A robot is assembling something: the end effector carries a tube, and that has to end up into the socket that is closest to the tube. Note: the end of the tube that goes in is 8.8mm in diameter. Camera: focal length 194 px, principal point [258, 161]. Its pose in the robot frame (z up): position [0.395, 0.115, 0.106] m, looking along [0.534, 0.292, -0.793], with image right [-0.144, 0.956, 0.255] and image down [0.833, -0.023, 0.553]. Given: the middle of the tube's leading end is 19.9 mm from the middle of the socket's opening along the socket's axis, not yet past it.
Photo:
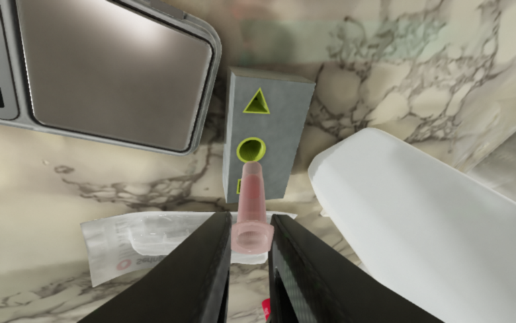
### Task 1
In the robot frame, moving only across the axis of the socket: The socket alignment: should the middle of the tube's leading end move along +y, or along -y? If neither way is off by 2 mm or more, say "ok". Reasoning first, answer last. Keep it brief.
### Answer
Move right ≈ 2.7 mm, along [-0.45, 0.90, 0.00]
Move to the far side ≈ 5.1 mm, along [0.90, 0.45, 0.00]
y: 2.7 × 0.9 + 5.1 × 0.45 = 4.7 mm
So: +y
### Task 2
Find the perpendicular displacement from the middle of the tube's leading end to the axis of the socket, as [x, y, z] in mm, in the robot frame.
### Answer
[3.3, 4.7, 0.0]
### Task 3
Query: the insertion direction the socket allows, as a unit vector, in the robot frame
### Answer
[0.00, 0.00, -1.00]
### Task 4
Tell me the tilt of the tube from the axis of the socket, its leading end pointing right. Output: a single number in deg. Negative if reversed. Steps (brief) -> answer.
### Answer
Leading end at [252, 168]
30 mm back along its center line: [251, 232]
If it were straight, that would be at [276, 228]
The difference has a component of 24.0 px left
At about 3.47 px/mm, that's 24.0 / 3.47 = 6.9 mm
Its tail end leans asin(6.9 / 30) = 13° that way, so its leading end points right
So: 13
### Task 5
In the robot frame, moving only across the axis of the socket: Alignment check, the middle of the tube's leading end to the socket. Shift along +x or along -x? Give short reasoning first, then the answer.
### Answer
Move right ≈ 2.7 mm, along [-0.45, 0.90, 0.00]
Move to the far side ≈ 5.1 mm, along [0.90, 0.45, 0.00]
x: 2.7 × -0.45 + 5.1 × 0.9 = 3.4 mm
So: +x
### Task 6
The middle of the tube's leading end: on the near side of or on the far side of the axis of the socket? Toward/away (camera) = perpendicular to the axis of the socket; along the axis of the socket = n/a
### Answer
Near side
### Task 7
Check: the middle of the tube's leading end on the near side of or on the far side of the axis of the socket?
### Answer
Near side
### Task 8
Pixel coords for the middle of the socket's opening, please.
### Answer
[251, 150]
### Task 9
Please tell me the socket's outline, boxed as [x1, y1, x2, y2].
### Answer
[239, 139, 263, 161]
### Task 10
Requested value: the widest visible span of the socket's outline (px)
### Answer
25
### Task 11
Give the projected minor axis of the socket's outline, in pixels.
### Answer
20
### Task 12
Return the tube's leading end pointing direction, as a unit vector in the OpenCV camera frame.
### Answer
[-0.02, -0.58, 0.81]
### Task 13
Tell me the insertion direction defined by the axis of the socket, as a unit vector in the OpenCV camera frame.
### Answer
[-0.26, -0.55, 0.79]
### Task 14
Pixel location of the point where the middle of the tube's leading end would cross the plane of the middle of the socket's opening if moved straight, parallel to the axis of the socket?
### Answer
[243, 144]
